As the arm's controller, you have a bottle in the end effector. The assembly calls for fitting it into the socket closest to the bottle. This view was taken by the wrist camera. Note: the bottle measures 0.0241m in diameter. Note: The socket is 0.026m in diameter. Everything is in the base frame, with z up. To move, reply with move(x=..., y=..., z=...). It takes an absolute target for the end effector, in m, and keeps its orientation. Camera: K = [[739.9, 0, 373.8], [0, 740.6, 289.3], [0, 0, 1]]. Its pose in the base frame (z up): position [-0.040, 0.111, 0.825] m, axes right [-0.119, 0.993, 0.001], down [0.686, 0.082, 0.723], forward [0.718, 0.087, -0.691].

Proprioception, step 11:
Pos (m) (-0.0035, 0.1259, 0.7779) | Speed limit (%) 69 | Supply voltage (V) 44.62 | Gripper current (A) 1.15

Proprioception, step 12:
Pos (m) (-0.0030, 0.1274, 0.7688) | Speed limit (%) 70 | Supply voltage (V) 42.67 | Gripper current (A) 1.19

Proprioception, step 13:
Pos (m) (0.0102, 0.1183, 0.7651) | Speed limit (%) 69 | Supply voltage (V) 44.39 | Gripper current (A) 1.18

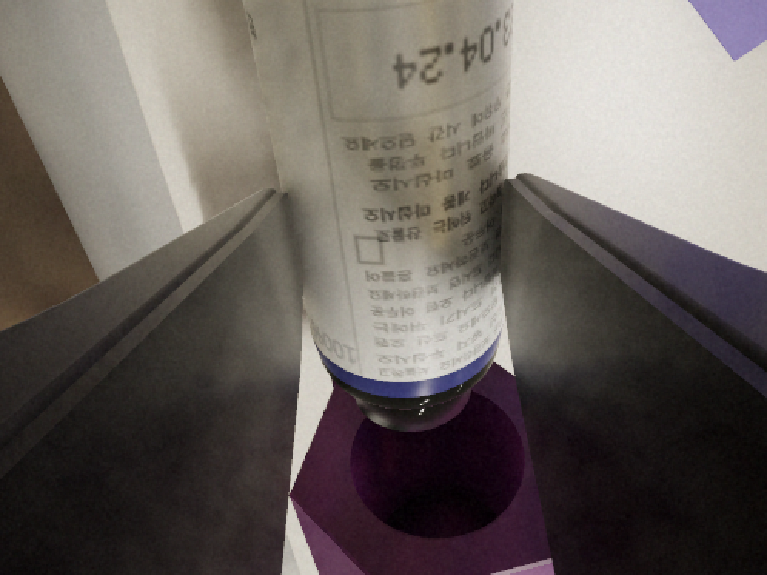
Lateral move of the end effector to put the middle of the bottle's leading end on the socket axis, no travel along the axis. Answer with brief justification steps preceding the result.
Now at (0.0102, 0.1183, 0.7651)
Move by (-0.0006, 0.0025, 0.0015)
x: 0.0102 - 0.0006 = 0.0096
y: 0.1183 + 0.0025 = 0.1208
z: 0.7651 + 0.0015 = 0.7666
=> move(x=0.0096, y=0.1208, z=0.7666)
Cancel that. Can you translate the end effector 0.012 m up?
move(x=0.0102, y=0.1183, z=0.7771)
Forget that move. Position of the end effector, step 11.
(-0.0035, 0.1259, 0.7779)
